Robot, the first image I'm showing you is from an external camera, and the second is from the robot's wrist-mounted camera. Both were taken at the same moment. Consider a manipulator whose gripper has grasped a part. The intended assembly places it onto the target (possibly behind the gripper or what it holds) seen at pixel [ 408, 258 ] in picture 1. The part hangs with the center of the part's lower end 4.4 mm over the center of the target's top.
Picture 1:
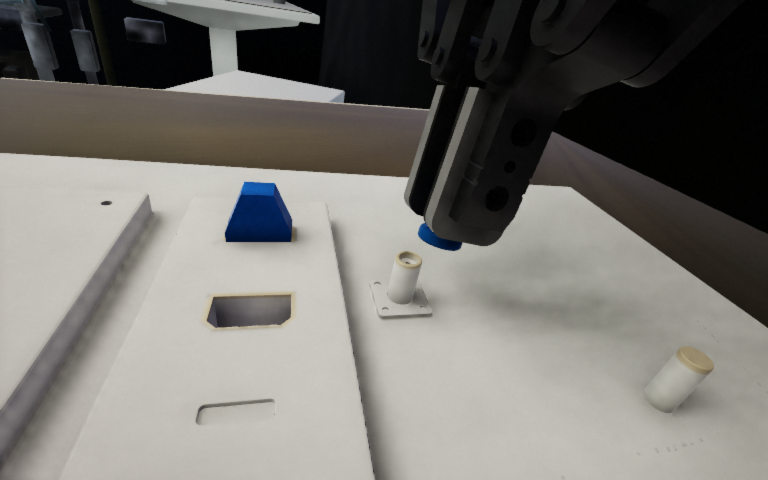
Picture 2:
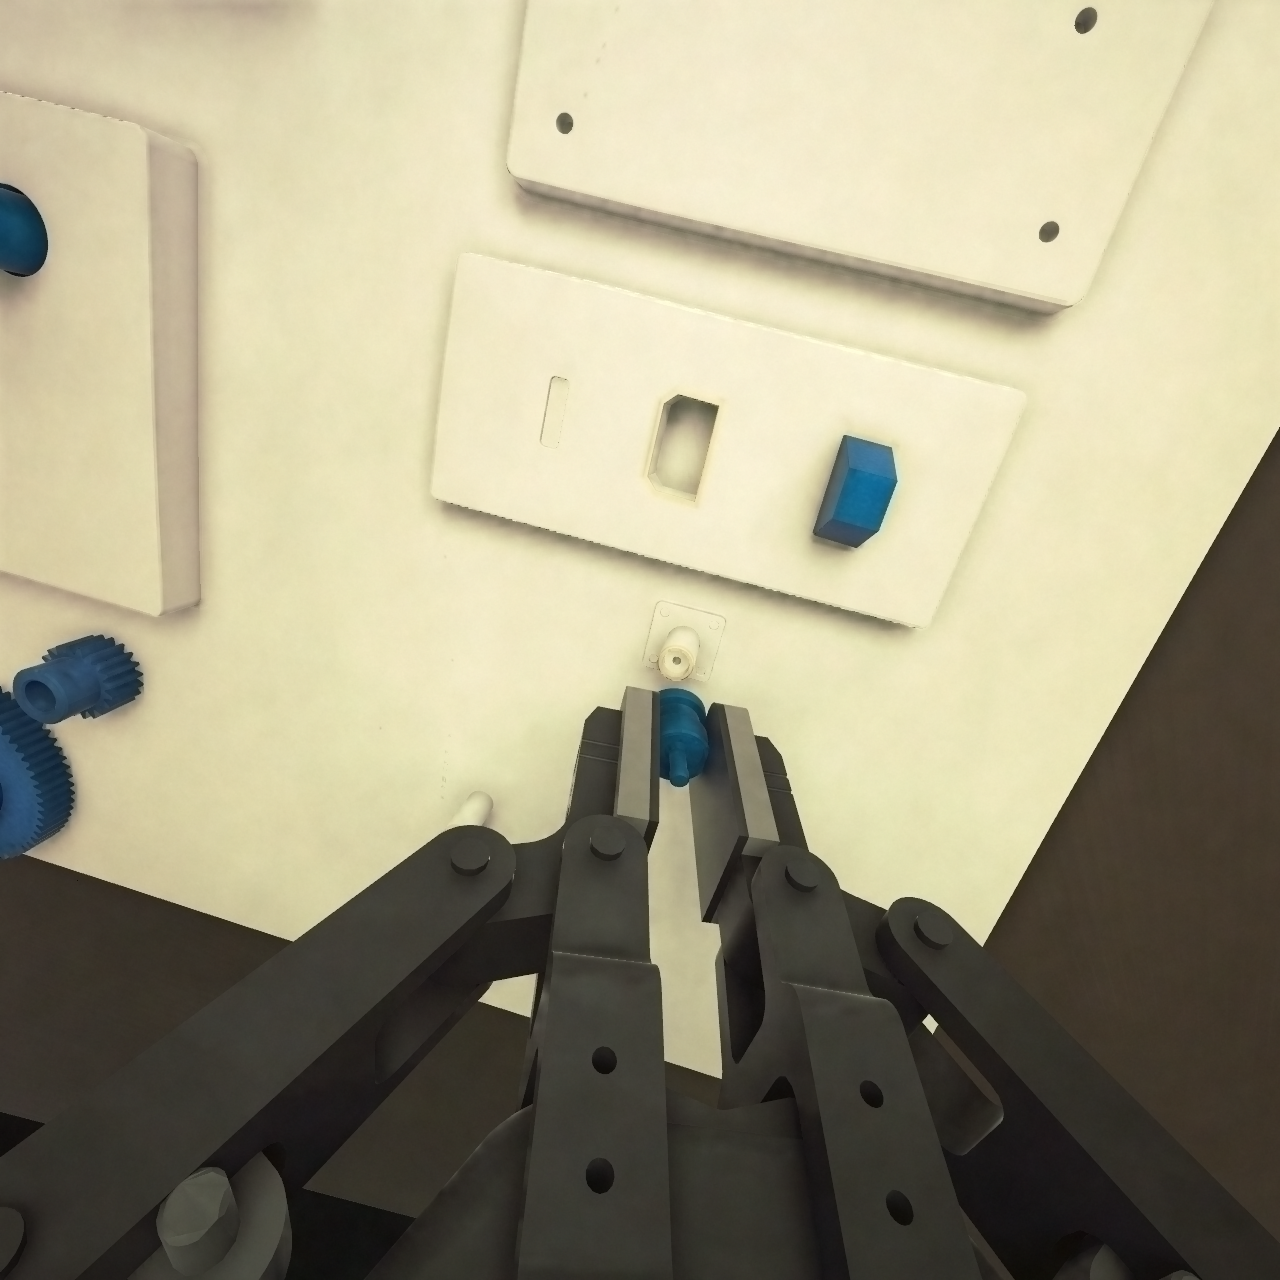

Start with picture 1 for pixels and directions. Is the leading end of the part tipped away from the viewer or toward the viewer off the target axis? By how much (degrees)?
Toward, 13.7°

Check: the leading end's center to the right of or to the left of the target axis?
Right

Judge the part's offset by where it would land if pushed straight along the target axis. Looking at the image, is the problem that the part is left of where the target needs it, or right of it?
It's right of it.

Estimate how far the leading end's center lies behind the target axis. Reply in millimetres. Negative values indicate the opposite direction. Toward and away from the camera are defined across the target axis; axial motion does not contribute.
6.0

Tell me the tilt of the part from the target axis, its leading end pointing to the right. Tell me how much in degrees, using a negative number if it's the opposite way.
-3.8
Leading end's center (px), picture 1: (438, 241)
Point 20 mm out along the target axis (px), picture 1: (422, 198)
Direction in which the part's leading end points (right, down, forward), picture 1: [-0.26, 0.91, 0.32]
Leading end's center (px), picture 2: (673, 712)
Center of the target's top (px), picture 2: (675, 664)
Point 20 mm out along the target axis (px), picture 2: (665, 701)
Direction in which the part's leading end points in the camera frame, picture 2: [0.00, -0.50, 0.86]
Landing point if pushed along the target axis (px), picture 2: (675, 703)
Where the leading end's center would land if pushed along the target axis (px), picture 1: (435, 253)

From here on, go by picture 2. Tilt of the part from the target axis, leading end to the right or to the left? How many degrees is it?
Left, 10.5°

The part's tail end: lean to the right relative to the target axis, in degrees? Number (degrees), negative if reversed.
10.5
